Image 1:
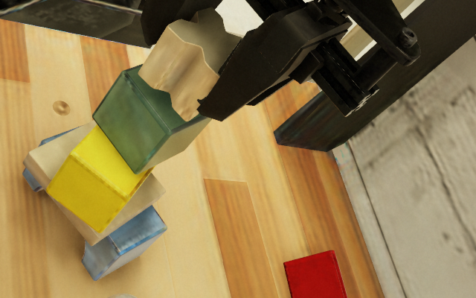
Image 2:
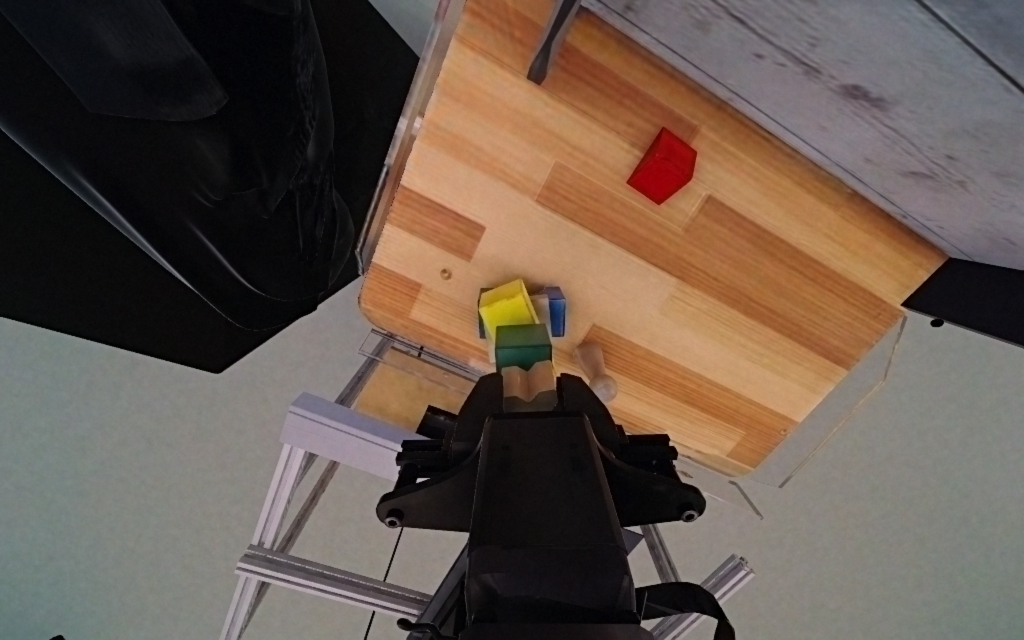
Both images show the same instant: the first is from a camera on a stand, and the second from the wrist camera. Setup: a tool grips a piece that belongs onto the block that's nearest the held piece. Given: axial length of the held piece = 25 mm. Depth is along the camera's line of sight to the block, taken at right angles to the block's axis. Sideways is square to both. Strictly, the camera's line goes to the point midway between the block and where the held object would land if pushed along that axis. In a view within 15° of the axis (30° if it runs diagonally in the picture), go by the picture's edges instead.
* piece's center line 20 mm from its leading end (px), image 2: x=531, y=409
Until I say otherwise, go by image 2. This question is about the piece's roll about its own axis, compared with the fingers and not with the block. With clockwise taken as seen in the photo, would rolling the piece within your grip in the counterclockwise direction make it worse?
Yes
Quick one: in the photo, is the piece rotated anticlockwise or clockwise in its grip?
It's rotated anticlockwise in its grip.
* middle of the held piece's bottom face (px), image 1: x=181, y=84
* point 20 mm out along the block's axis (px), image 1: x=199, y=57
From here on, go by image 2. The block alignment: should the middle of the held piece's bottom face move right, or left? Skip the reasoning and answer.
left
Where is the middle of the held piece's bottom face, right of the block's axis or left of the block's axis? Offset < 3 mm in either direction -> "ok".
ok
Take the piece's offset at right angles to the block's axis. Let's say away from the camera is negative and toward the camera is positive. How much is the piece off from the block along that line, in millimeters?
-3.1 mm
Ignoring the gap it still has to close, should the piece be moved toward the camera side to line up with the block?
Yes
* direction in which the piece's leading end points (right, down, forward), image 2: [0.01, -0.40, 0.92]
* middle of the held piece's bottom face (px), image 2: x=530, y=384
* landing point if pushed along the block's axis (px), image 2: x=529, y=376
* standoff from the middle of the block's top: 8.1 mm
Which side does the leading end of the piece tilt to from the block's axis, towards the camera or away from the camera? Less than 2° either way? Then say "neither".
neither
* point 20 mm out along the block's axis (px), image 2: x=526, y=393
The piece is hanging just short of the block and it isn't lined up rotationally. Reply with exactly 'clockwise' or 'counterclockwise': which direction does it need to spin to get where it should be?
clockwise
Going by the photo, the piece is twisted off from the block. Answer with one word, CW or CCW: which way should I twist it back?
CW
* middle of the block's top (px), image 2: x=524, y=371
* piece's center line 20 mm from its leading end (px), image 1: x=207, y=48
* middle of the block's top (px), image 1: x=172, y=90
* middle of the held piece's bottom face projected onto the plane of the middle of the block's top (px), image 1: x=171, y=98
